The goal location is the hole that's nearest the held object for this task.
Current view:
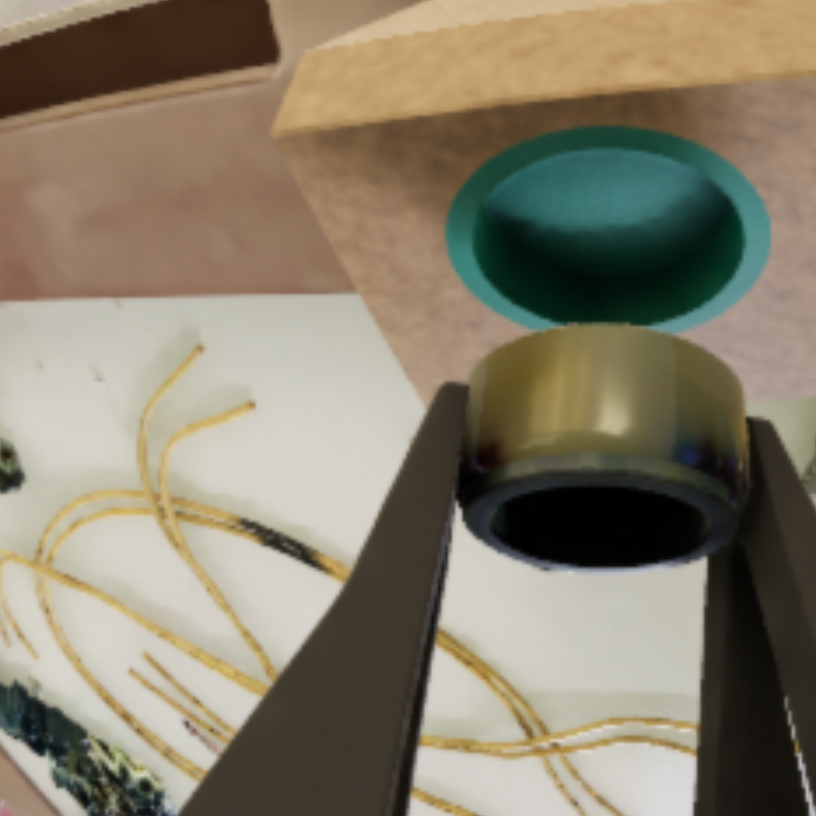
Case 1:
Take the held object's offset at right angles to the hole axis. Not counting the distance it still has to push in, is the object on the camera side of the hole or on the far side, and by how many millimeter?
On the far side, 5.5 mm.
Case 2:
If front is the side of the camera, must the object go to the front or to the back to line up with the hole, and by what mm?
To the front, 5.5 mm.
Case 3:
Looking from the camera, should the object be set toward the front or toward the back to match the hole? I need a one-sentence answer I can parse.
It should be set toward the front.
